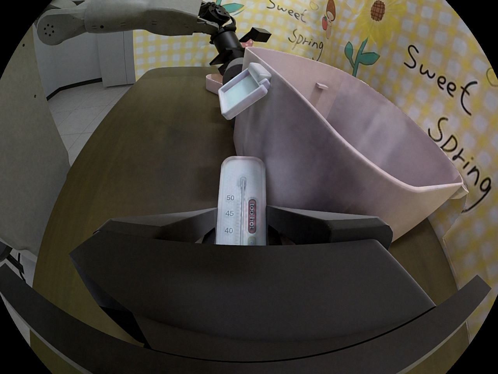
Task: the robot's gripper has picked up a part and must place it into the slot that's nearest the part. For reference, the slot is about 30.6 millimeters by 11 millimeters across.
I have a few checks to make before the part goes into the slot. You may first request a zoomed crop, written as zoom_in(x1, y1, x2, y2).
zoom_in(100, 40, 350, 290)
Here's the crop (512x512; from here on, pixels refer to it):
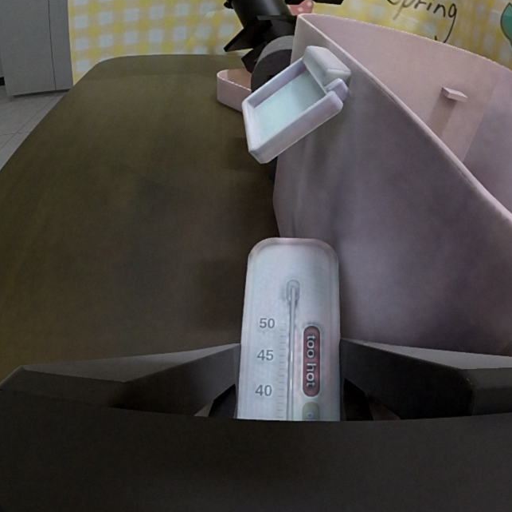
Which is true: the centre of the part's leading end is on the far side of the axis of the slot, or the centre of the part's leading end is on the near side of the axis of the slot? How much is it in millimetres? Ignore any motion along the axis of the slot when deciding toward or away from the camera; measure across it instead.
8.5 mm to the far side
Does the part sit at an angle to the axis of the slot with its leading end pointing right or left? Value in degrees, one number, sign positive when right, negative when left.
0
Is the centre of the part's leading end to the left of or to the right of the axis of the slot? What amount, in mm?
6.1 mm right
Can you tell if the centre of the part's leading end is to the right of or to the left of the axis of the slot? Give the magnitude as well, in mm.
6.1 mm right
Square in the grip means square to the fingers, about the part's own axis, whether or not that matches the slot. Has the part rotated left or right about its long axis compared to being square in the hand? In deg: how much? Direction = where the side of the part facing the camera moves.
0°
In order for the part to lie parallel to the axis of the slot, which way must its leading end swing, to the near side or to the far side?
far side
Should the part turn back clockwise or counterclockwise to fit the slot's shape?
clockwise
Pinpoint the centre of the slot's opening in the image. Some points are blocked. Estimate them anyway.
(289, 84)
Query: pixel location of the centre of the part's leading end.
(293, 244)
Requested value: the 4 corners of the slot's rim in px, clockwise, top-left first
(267, 74), (313, 80), (310, 95), (265, 89)
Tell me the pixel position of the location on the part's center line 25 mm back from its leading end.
(291, 311)
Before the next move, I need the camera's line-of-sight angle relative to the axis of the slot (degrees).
17
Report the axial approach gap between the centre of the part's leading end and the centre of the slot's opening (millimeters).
155.1
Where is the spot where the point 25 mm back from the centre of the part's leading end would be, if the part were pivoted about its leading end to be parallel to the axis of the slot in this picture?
(292, 299)
